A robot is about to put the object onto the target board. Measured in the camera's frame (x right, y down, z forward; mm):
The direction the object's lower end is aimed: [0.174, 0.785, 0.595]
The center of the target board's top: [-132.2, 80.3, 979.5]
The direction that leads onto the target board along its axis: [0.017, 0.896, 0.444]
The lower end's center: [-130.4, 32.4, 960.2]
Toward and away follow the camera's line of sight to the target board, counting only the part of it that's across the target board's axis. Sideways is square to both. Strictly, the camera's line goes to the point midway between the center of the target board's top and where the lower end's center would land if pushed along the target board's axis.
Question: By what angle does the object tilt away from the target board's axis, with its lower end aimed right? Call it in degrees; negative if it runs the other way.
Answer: 11

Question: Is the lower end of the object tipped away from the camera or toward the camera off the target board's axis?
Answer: Away

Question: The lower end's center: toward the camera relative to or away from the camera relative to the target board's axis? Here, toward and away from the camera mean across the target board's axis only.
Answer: Away
